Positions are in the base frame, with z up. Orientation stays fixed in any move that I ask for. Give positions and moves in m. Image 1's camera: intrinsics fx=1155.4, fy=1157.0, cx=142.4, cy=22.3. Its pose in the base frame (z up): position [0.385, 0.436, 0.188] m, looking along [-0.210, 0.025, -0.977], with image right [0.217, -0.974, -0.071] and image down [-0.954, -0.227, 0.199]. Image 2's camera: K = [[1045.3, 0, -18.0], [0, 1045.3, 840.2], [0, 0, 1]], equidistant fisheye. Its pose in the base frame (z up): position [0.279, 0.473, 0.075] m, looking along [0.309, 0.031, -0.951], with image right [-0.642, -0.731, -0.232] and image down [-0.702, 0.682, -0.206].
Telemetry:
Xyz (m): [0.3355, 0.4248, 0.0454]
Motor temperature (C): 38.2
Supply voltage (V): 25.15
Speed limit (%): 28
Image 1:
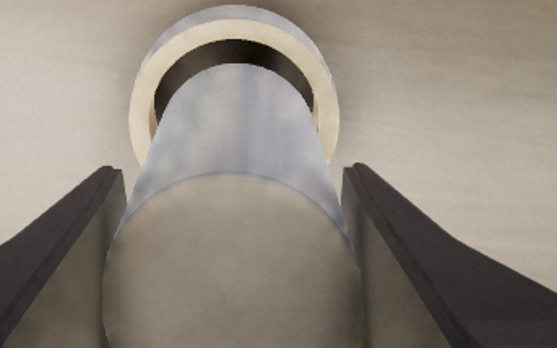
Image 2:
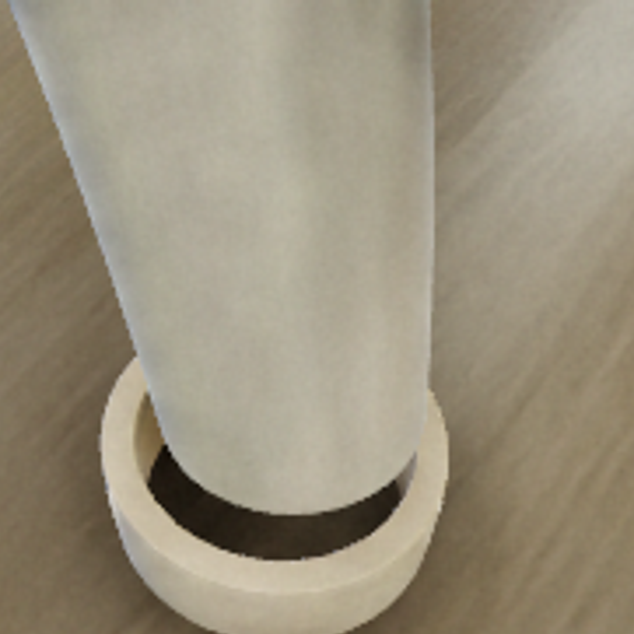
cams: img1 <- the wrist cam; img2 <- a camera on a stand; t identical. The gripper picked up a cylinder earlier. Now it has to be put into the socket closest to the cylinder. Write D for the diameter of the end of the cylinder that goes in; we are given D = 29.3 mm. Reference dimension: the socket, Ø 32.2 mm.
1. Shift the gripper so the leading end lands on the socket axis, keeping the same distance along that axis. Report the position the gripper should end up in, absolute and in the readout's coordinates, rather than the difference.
[0.3370, 0.4258, 0.0454]
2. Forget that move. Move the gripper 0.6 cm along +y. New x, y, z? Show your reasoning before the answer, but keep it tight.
Now at [0.3355, 0.4248, 0.0454]
Move by [0.0000, 0.0060, 0.0000]
x: 0.3355 + 0.0000 = 0.3355
y: 0.4248 + 0.0060 = 0.4308
z: 0.0454 + 0.0000 = 0.0454
Final answer: [0.3355, 0.4308, 0.0454]
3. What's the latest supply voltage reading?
25.15 V
